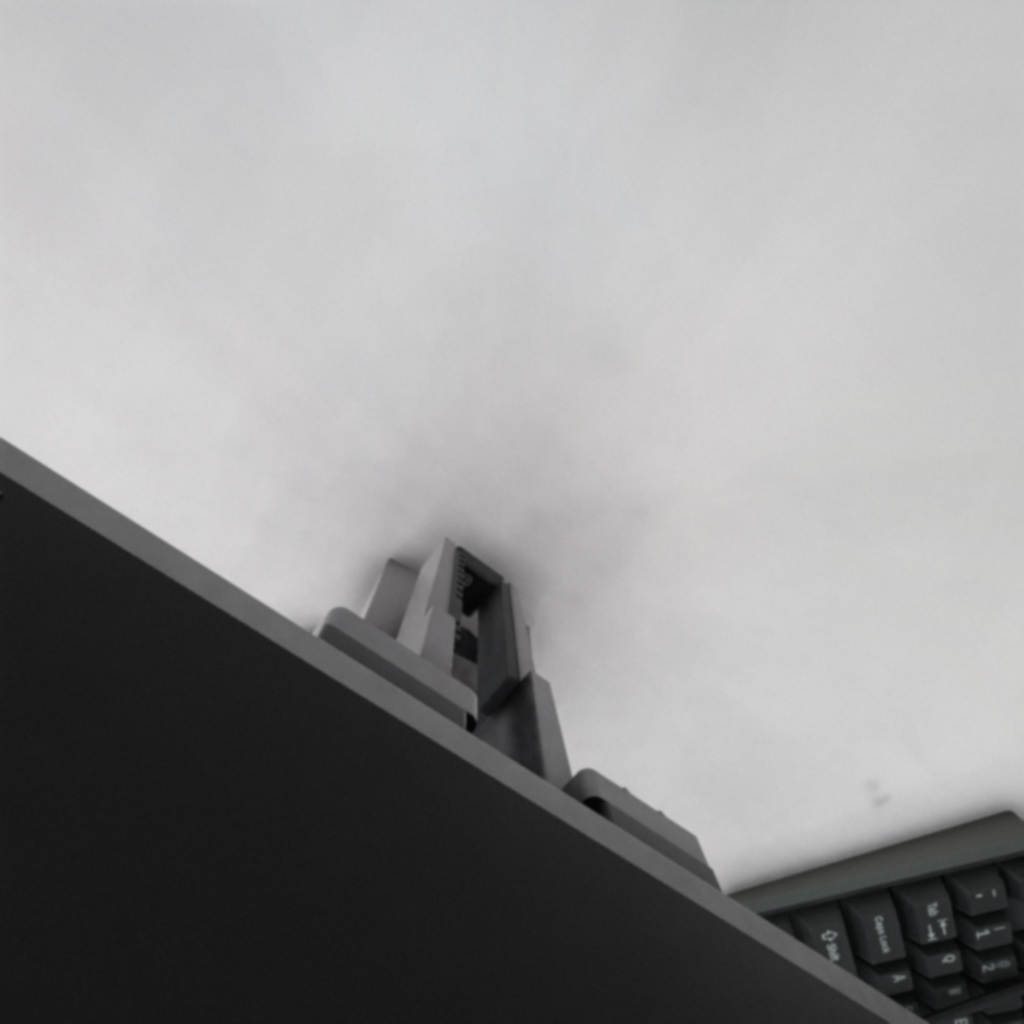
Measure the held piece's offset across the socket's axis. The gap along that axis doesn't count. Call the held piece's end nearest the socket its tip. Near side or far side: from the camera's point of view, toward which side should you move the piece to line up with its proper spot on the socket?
Near side

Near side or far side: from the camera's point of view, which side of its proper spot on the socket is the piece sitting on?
Far side

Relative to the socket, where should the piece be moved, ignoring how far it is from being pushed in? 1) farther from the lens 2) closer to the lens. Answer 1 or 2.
2

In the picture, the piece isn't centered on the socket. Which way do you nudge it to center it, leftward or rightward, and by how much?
Rightward, 9 mm

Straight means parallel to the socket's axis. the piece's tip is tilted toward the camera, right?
no

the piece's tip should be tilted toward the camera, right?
yes

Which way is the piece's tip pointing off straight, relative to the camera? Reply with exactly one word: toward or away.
away

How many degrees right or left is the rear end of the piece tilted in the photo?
10° right.
